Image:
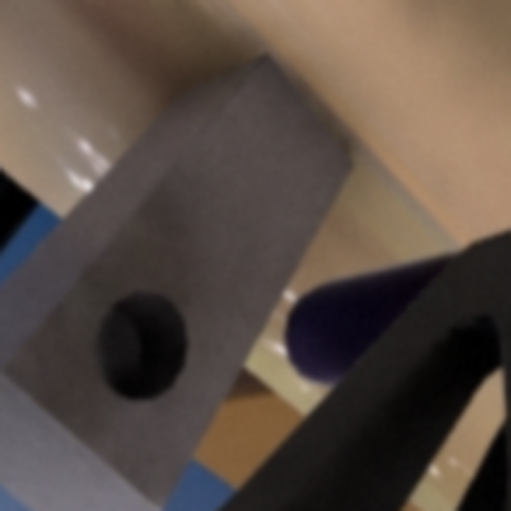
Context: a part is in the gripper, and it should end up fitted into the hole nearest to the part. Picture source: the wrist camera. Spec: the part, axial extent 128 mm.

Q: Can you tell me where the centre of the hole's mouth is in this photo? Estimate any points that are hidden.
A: (144, 344)

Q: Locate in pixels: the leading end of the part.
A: (314, 337)

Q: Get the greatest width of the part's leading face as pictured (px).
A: 95 px

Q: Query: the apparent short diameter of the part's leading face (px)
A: 69 px

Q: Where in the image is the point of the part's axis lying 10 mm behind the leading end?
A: (368, 326)

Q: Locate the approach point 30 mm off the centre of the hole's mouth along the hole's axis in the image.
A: (290, 308)

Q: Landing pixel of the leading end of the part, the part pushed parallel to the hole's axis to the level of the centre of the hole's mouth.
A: (164, 370)

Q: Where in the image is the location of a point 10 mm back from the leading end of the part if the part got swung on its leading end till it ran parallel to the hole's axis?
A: (373, 324)

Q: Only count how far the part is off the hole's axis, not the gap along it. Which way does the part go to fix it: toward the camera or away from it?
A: Toward the camera, 2.9 mm.

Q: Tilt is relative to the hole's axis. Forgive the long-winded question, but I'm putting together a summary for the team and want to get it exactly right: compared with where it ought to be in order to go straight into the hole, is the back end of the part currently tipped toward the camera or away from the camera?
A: Toward

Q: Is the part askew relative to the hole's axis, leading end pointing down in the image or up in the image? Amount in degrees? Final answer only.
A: Up, 0.5°
